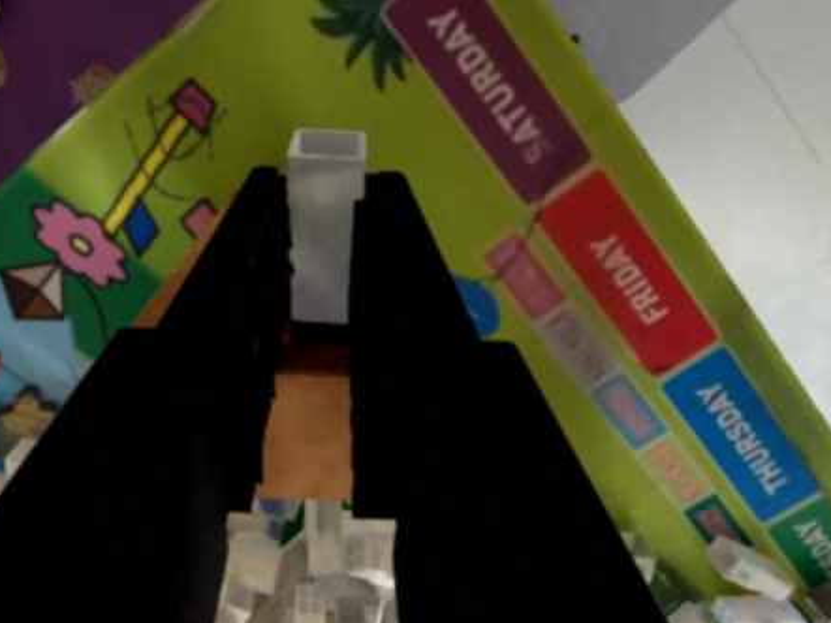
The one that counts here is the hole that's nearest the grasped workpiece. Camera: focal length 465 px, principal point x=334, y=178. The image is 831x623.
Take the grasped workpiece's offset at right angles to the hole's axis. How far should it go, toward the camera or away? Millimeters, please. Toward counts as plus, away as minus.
+2 mm
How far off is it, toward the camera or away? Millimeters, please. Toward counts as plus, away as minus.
-2 mm
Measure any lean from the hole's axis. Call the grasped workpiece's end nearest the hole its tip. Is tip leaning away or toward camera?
away
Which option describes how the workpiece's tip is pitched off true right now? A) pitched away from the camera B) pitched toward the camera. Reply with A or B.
A
